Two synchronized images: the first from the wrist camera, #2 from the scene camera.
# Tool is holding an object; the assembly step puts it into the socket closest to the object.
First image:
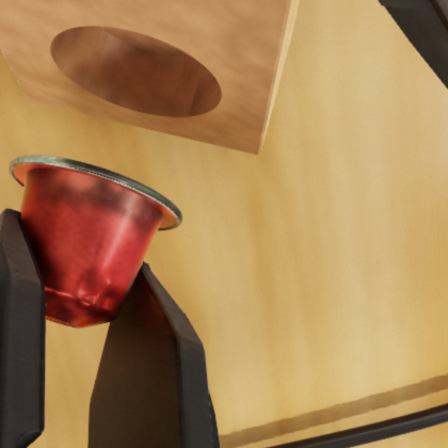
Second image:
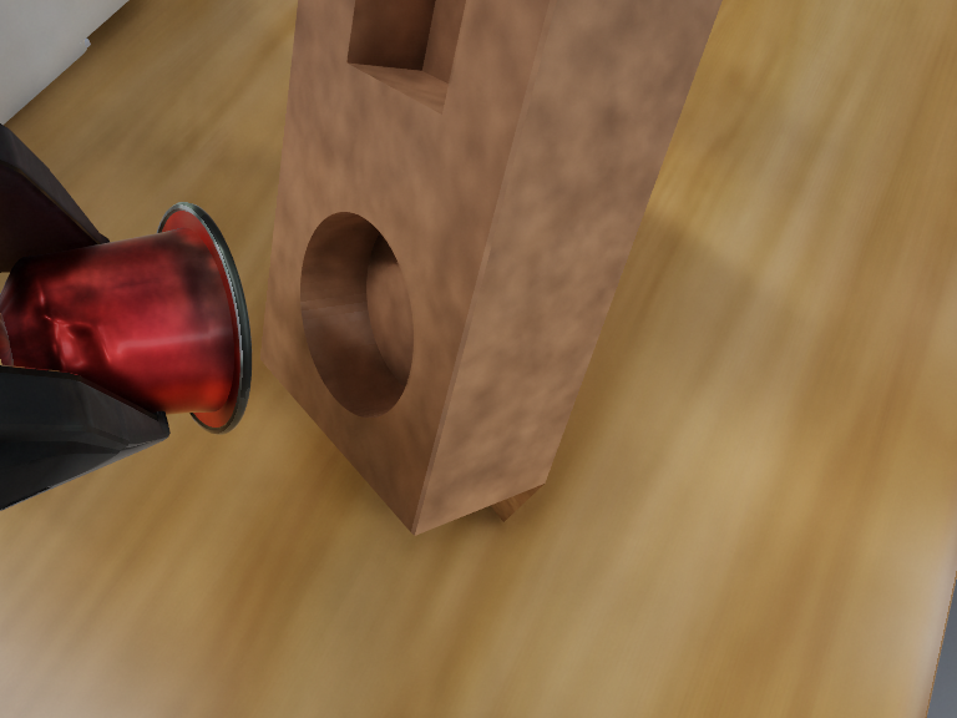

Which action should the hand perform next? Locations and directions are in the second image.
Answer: Move the object 3 mm down in the image and 3 mm away from the camera. Then guide it straight in.
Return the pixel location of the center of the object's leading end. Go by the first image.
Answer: (96, 191)
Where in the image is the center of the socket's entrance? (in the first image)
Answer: (135, 76)
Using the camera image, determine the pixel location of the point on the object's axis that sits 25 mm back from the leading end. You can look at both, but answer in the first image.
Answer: (58, 308)
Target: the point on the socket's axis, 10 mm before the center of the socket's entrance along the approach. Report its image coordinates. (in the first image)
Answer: (122, 116)
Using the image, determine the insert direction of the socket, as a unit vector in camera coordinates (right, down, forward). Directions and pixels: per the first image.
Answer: [0.28, -0.93, 0.23]
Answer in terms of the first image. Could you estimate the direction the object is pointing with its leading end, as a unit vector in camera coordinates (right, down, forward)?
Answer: [0.29, -0.93, 0.22]
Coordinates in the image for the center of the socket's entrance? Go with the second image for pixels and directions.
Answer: (351, 317)
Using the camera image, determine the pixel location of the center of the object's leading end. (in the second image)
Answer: (203, 320)
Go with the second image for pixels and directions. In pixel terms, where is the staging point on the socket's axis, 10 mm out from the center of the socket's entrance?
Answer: (303, 324)
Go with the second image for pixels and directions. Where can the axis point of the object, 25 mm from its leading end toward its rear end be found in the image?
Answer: (25, 344)
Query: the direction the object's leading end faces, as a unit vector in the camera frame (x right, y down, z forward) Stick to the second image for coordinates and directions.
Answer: [0.75, -0.17, 0.64]
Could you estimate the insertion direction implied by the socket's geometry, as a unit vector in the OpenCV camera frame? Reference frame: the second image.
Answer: [0.75, -0.17, 0.64]
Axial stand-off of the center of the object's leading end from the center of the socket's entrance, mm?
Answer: 29 mm
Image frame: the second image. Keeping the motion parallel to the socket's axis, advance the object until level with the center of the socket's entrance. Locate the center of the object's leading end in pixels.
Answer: (356, 299)
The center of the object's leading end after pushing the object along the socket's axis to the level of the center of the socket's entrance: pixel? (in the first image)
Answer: (135, 67)
